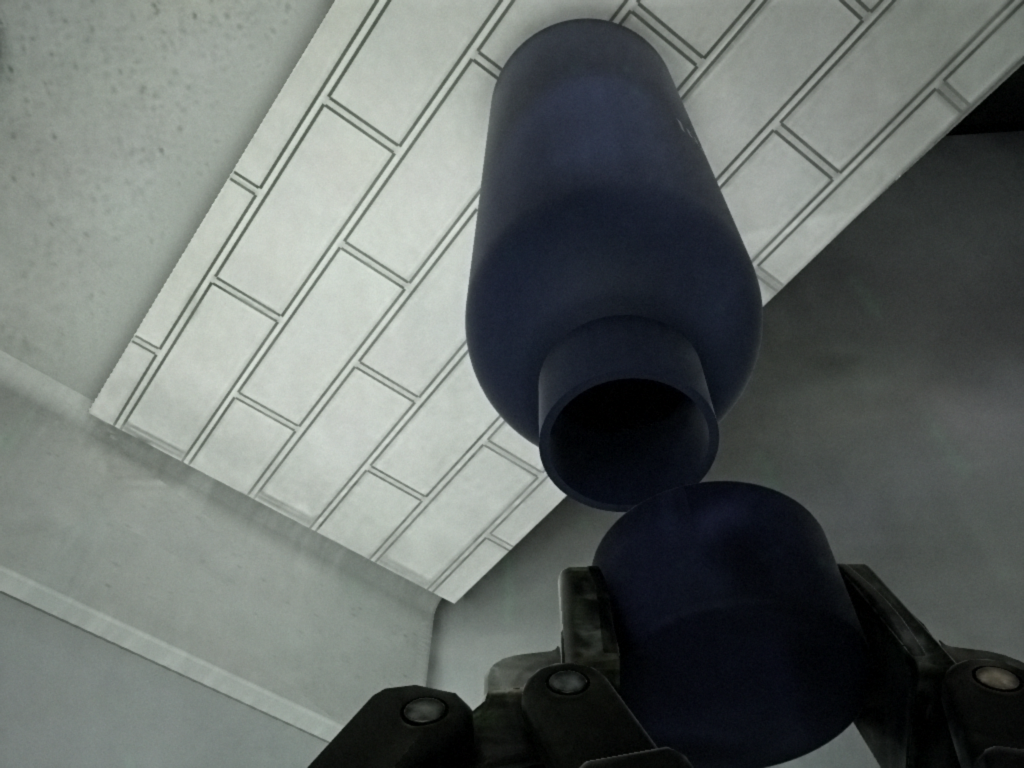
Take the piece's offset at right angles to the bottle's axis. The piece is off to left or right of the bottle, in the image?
Right
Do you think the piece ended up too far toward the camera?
No
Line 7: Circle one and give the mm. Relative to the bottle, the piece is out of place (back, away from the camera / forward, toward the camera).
Back, away from the camera, 7.9 mm
